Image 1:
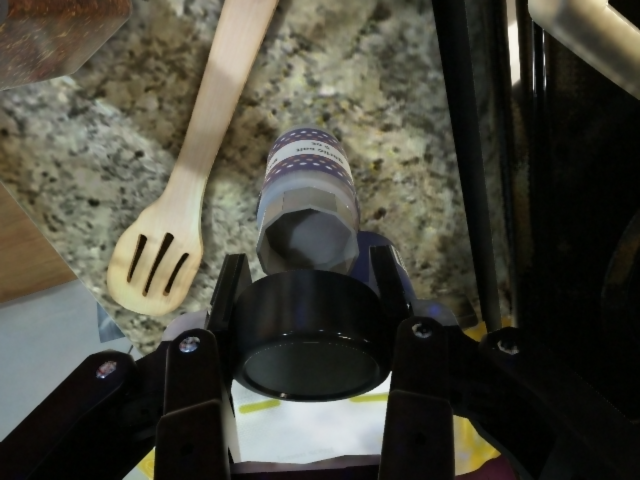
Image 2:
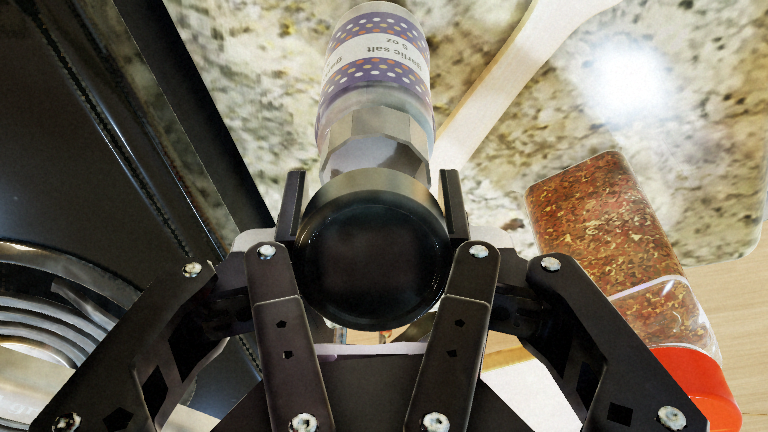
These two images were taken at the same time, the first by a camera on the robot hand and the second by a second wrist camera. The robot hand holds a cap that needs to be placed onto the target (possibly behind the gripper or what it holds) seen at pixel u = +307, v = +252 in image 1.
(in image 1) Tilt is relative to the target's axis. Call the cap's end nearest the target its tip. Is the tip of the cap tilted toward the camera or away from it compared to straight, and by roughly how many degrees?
Toward the camera, 16.7°
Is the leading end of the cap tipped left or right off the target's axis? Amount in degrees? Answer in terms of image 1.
left, 1.1 degrees
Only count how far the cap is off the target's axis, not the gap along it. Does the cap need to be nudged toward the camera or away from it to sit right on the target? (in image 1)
Toward it
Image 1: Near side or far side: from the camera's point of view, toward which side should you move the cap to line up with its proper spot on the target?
Near side
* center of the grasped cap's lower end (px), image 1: [308, 310]
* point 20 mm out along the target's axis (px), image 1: [307, 283]
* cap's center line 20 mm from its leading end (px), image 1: [310, 371]
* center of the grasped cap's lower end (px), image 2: [374, 234]
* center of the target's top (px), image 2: [375, 180]
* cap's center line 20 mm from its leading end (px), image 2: [373, 264]
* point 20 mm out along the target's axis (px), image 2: [374, 217]
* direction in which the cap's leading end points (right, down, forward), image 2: [0.00, -0.40, 0.92]
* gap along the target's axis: 30.7 mm
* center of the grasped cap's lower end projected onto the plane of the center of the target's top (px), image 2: [375, 175]
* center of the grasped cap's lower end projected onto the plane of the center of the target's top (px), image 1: [307, 257]
